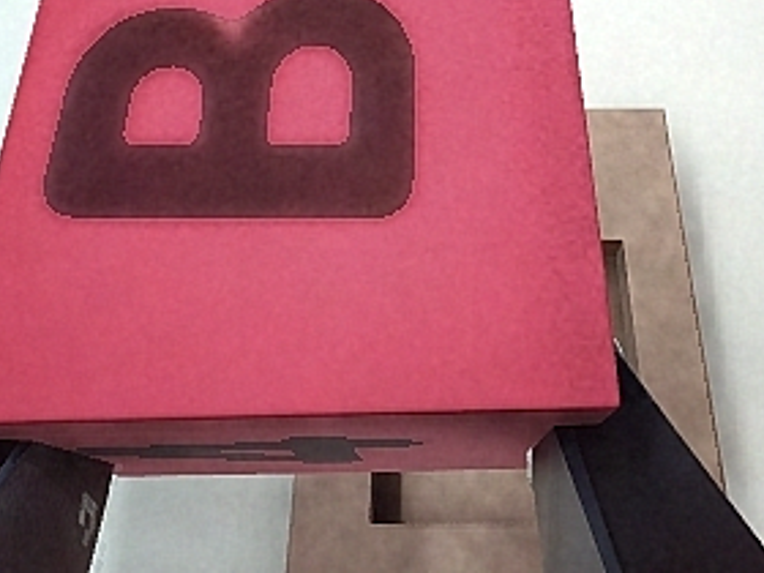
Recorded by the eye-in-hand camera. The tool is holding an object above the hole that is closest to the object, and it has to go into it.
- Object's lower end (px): (343, 254)
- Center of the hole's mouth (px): (507, 369)
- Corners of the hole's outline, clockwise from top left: (381, 239), (623, 239), (657, 525), (369, 524)
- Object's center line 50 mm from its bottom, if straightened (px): (294, 64)
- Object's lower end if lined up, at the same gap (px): (539, 207)
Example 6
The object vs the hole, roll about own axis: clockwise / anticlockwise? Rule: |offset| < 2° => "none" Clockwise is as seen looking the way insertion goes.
none
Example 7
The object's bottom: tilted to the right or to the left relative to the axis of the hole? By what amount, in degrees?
Left, 1°
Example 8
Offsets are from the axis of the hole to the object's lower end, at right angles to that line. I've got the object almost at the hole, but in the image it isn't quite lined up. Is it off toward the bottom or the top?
bottom
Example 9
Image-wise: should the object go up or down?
Up
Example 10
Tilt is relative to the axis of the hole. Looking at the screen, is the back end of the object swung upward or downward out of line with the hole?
downward
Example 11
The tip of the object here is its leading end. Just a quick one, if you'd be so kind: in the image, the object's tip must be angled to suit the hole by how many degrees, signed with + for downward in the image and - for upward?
+4°
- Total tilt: 4°
